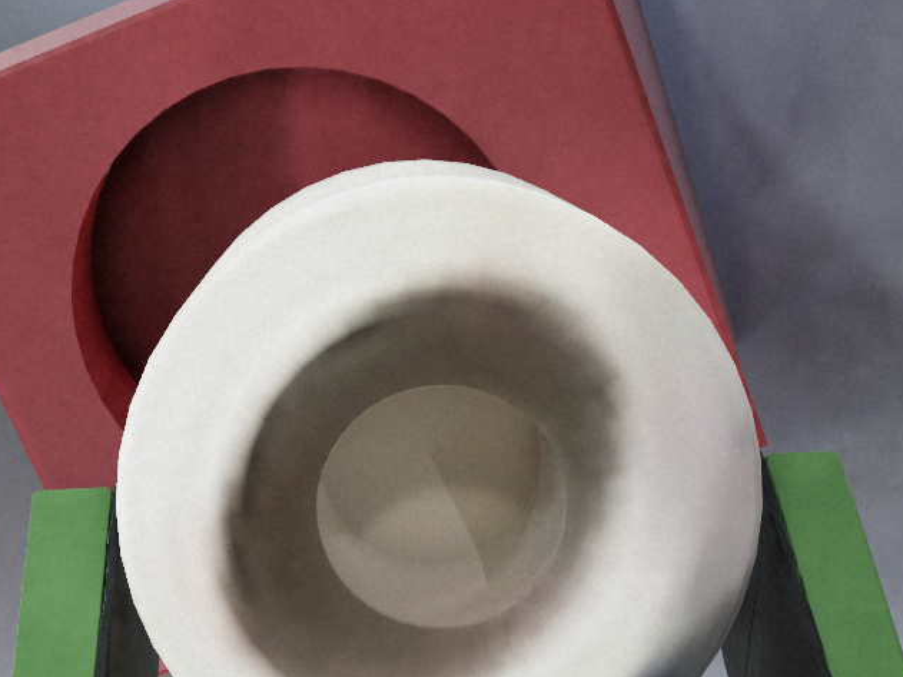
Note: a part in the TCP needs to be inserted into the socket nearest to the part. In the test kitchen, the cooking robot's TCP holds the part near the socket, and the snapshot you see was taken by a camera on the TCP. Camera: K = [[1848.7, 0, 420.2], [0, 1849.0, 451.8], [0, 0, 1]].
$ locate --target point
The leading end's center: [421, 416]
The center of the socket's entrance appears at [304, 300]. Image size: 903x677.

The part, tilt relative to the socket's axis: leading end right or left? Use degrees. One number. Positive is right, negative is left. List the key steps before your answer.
Leading end at [421, 416]
30 mm back along its center line: [433, 470]
If it were straight, that would be at [434, 512]
The difference has a component of 0.2 px left
At about 10.23 px/mm, that's 0.2 / 10.23 = 0.0 mm
Its rear end leans asin(0.0 / 30) = 0° that way
Answer: 0
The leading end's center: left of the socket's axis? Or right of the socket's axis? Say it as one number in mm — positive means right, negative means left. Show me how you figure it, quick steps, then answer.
Leading end at [421, 416], socket at [304, 300]
Gap along the axis ≈ 38.4 mm
Pushed straight in, it lands at [409, 326]
Its miss has a component of 104.0 px right
Scale that way ≈ 7.56 px/mm
Offset = 104.0 / 7.56 = 13.8 mm
Answer: 13.8
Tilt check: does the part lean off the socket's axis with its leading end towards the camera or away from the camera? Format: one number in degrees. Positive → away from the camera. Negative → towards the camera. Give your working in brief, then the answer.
Leading end at [421, 416]
30 mm back along its center line: [433, 470]
If it were straight, that would be at [434, 512]
The difference has a component of 40.8 px towards the camera
At about 9.59 px/mm, that's 40.8 / 9.59 = 4.3 mm
Its rear end leans asin(4.3 / 30) = 8° that way, so its leading end points away from the camera
Answer: 8
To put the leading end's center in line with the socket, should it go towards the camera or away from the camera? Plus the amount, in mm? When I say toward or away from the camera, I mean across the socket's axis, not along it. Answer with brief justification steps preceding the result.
Leading end at [421, 416], socket at [304, 300]
Gap along the axis ≈ 38.4 mm
Pushed straight in, it lands at [409, 326]
Its miss has a component of 29.4 px away from the camera
Scale that way ≈ 7.32 px/mm
Offset = 29.4 / 7.32 = 4.0 mm
Answer: Towards, 4.0 mm
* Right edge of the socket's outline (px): [534, 292]
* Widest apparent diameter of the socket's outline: 462 px
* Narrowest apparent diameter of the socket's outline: 445 px
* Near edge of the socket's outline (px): [293, 66]
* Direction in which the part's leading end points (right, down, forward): [-0.04, -0.19, 0.98]
